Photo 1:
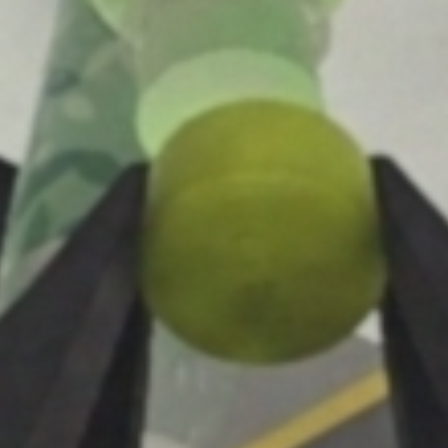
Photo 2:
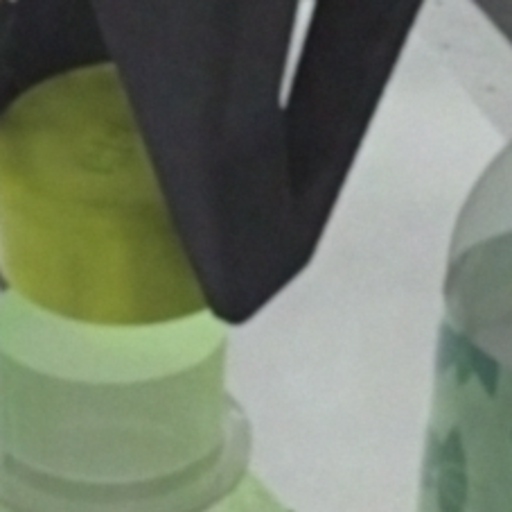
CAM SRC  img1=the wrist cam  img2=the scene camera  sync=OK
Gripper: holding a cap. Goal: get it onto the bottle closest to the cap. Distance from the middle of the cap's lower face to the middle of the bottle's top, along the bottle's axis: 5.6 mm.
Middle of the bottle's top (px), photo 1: (232, 120)
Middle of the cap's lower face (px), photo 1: (260, 192)
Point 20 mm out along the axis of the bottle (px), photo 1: (243, 263)
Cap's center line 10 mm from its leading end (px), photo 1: (261, 255)
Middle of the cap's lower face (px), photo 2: (131, 235)
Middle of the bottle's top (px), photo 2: (109, 316)
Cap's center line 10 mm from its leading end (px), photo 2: (127, 160)
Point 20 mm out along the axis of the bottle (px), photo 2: (107, 143)
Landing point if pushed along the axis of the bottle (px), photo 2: (131, 280)
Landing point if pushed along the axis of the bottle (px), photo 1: (256, 156)

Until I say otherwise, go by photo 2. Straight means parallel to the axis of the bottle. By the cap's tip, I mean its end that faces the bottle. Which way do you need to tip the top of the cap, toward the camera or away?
away

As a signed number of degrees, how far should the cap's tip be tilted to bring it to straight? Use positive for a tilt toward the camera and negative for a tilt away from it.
+10.4°

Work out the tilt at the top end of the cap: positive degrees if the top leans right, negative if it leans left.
-2.5°

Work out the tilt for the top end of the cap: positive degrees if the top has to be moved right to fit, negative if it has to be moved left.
+2.5°

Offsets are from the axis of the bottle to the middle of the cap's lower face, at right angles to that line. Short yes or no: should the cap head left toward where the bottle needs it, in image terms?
Yes

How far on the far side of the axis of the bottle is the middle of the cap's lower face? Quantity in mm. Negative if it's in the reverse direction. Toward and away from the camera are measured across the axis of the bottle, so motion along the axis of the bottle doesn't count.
7.9

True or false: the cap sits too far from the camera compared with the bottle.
True

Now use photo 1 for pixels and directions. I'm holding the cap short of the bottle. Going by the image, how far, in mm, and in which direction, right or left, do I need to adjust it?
2.9 mm, left

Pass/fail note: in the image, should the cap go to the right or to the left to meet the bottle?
To the left
